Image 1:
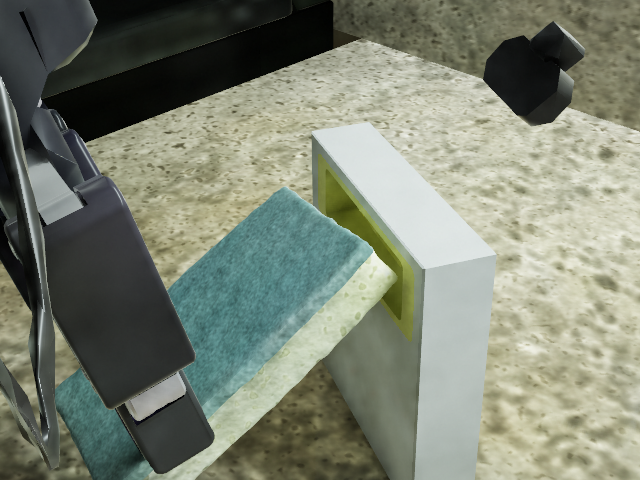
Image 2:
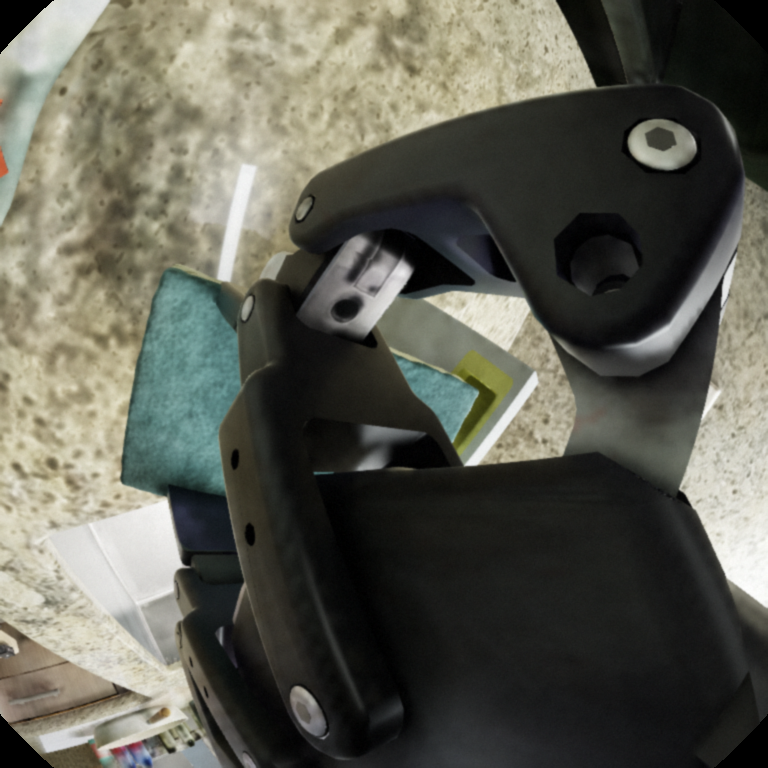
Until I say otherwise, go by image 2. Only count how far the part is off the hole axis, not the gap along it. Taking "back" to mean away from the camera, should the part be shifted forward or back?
back
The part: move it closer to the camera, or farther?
Farther
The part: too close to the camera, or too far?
Too close
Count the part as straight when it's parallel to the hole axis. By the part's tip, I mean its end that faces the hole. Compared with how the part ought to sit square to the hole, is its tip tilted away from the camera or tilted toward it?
Toward it
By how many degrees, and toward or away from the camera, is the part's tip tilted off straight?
31.8 degrees, toward the camera.
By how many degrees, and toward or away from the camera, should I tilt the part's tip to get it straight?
31.8 degrees, away from the camera.
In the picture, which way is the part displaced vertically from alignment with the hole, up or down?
Down
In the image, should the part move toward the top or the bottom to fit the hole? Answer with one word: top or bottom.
top
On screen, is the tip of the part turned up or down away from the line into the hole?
down
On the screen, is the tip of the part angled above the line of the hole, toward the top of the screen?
No
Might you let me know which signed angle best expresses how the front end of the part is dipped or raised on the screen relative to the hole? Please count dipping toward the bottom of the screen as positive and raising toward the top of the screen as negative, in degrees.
+7.3°
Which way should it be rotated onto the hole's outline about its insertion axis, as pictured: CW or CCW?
CW
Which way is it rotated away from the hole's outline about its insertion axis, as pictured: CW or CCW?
CCW
